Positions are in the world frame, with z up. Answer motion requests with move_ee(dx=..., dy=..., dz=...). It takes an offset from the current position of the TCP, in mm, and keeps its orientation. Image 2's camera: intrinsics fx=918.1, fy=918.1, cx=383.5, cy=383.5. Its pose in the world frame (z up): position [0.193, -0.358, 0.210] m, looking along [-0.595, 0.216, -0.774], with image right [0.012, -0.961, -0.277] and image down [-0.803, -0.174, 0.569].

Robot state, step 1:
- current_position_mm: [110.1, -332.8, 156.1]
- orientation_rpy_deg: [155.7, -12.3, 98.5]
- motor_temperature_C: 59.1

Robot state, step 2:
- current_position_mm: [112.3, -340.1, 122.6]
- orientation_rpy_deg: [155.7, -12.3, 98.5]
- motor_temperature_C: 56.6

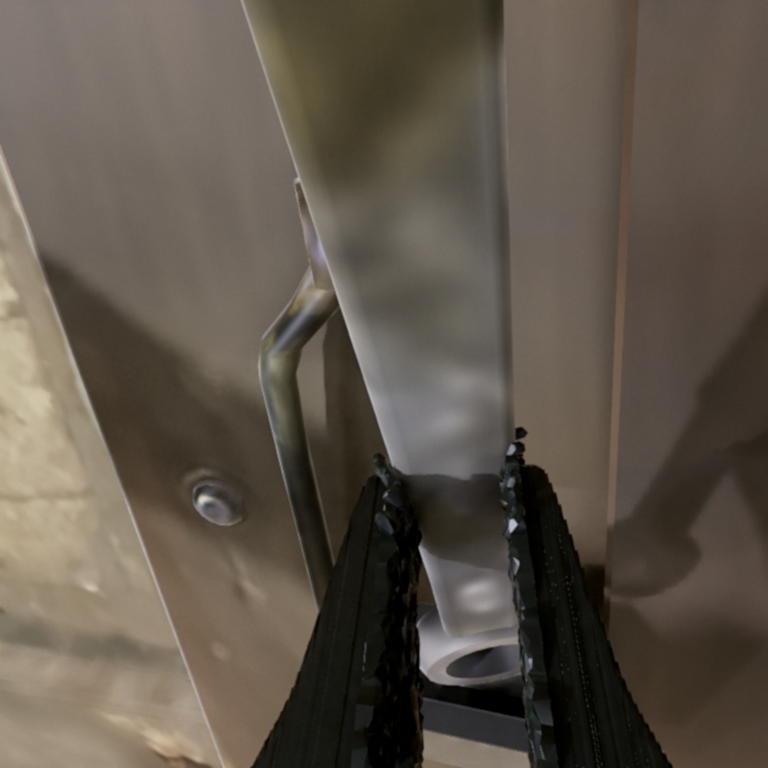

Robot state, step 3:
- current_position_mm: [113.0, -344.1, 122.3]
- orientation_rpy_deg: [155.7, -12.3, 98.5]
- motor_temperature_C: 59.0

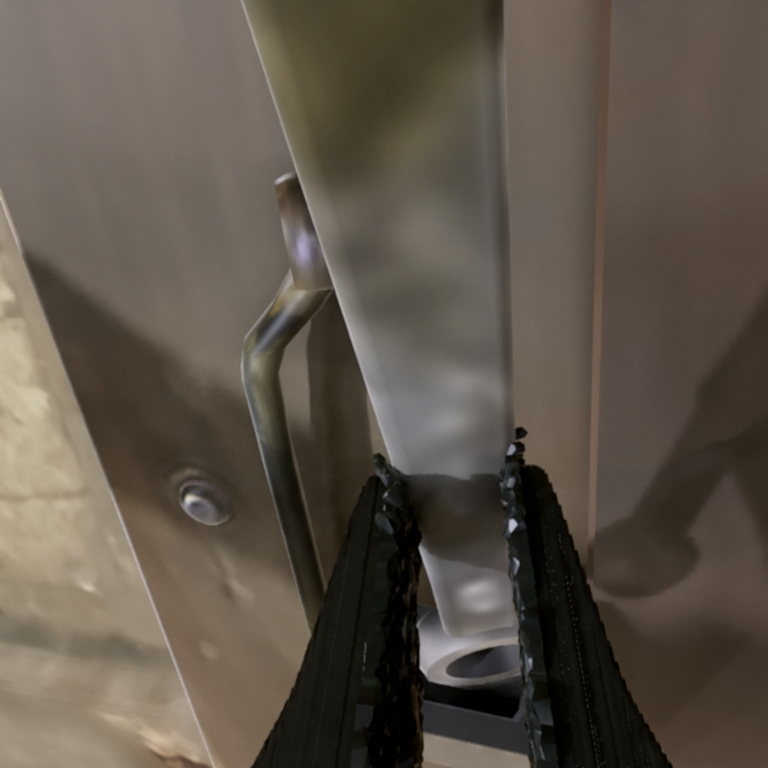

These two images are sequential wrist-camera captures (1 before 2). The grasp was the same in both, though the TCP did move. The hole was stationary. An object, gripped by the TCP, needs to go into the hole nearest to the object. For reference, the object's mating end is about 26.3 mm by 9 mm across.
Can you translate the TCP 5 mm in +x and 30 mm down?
move_ee(dx=5.0, dy=0.0, dz=-30.0)
